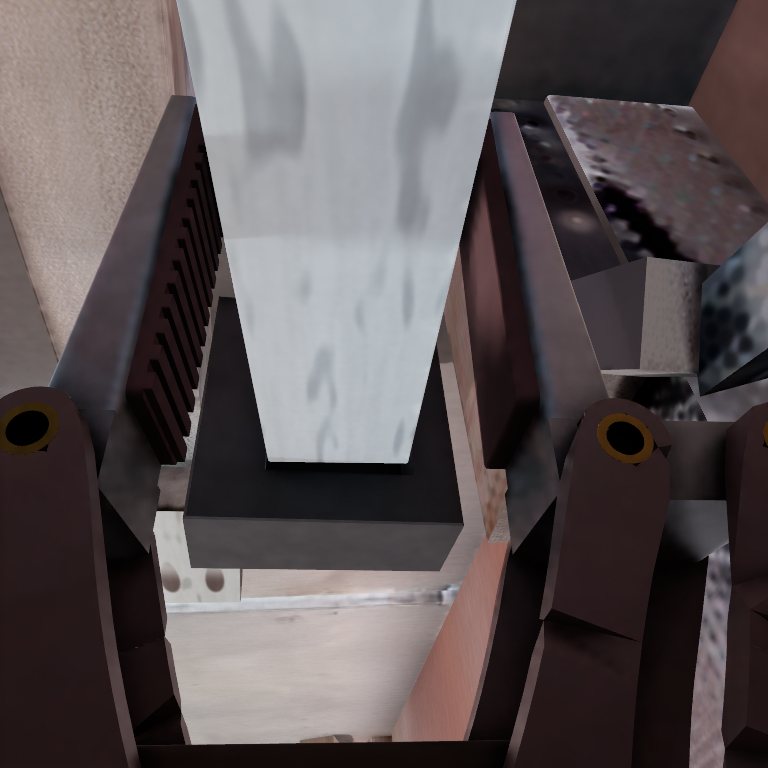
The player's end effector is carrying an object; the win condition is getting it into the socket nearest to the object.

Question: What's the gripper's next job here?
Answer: Tilt the object's rear end 4 degrees right and 9 degrees away from the camera, pivoting on its leading end. Then guide it straight in.
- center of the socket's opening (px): [340, 441]
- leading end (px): [339, 434]
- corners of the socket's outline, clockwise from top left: [269, 408], [408, 416], [414, 475], [264, 469]
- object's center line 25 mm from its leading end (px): [340, 393]
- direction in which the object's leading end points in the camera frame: [-0.07, 0.53, 0.84]
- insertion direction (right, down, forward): [-0.16, 0.64, 0.75]
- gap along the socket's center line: 0.0040 m
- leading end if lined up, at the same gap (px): [341, 434]
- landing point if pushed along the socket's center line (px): [337, 441]
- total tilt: 10 degrees
